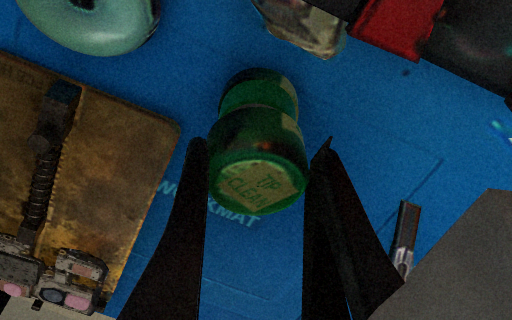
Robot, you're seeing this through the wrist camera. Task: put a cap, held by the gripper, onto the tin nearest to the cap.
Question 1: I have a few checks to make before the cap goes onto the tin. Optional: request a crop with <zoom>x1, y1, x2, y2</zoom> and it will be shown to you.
<zoom>180, 60, 340, 220</zoom>
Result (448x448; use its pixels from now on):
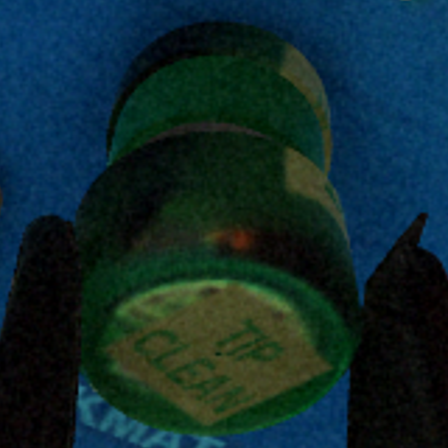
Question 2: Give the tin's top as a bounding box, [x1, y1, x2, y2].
[100, 111, 325, 300]
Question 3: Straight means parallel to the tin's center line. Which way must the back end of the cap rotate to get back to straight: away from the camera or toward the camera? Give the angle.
Toward the camera, 8°
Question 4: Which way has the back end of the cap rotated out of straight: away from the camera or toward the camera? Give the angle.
Away from the camera, 8°
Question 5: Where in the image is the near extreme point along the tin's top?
(222, 110)
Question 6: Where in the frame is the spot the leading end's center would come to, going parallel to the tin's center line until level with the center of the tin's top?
(213, 195)
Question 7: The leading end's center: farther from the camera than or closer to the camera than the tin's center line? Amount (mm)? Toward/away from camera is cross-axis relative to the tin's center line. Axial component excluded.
Closer, 2.1 mm
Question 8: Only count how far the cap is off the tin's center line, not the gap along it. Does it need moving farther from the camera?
Yes.
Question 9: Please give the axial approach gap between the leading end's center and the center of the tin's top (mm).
8.8 mm
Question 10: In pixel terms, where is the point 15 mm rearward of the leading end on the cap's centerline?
(217, 338)
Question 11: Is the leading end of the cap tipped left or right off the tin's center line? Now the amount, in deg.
Left, 7°
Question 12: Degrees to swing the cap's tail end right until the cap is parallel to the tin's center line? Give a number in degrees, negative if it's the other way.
-7
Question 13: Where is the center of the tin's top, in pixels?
(212, 210)
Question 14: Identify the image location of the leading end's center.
(209, 238)
